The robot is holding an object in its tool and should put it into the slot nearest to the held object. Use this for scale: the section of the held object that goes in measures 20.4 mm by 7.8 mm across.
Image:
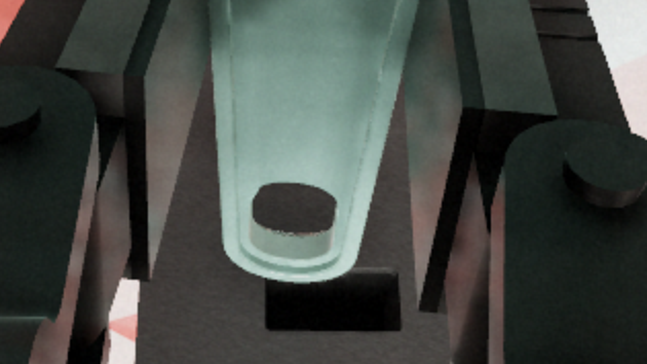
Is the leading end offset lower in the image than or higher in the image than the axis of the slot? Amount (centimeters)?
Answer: 0.1 cm higher
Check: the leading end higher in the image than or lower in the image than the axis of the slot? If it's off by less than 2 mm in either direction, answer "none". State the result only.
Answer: none
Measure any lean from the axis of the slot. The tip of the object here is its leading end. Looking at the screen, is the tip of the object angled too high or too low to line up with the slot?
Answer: Too low
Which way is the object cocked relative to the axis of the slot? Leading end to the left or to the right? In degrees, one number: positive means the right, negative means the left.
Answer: -1
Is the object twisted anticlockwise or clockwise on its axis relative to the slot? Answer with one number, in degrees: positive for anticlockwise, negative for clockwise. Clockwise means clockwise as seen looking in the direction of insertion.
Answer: -6
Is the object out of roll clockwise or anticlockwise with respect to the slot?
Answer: clockwise
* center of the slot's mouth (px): [332, 298]
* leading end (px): [288, 260]
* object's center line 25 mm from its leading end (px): [296, 174]
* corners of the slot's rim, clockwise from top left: [265, 266], [397, 267], [402, 331], [265, 330]
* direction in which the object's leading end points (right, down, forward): [0.00, 0.63, 0.77]
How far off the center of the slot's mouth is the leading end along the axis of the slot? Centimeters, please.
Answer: Unclear when looking along the axis: about 0.7 to 2.6 cm. A look from the side would help.
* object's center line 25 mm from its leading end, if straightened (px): [295, 209]
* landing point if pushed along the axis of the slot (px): [284, 295]
